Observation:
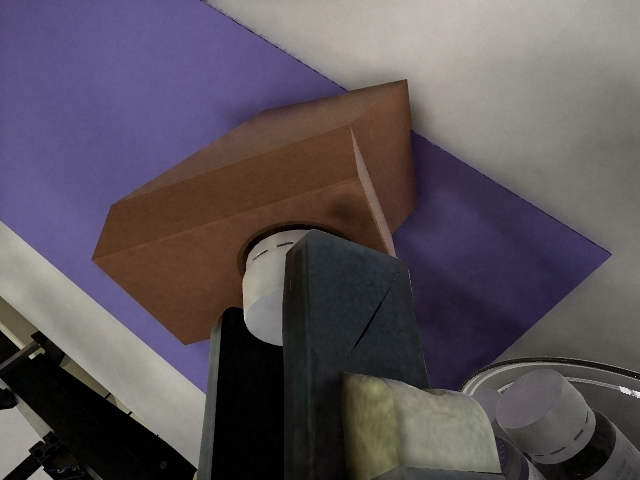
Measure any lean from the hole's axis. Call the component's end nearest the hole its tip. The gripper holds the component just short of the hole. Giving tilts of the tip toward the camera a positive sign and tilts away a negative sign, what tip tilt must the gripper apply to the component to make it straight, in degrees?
-2°
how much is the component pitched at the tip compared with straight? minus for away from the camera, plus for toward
+2°
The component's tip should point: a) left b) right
b
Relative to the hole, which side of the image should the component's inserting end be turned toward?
Right
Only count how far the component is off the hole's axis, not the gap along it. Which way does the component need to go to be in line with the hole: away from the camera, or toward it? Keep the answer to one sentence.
It needs to go away from the camera.
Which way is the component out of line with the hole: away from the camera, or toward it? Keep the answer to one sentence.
It is out of line toward the camera.
